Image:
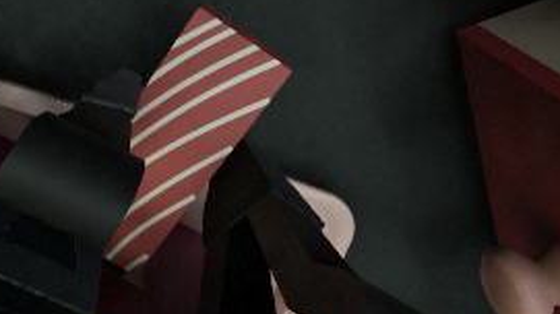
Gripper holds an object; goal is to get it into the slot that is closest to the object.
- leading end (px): [97, 243]
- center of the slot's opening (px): [92, 252]
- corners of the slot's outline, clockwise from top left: [50, 222], [134, 261], [135, 283], [46, 243]
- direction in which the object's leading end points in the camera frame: [-0.52, 0.77, 0.36]
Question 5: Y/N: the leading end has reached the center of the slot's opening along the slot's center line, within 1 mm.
no
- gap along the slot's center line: 3.0 mm
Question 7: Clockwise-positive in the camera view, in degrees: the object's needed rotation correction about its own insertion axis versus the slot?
-11.5°
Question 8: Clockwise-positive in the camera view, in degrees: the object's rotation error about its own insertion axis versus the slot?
11.5°
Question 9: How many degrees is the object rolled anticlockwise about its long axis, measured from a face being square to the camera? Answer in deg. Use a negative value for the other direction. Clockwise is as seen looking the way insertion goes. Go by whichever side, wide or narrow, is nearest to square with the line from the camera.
7.8
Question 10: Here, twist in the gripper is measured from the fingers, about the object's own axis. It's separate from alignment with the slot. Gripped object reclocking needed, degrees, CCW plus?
+10.1°
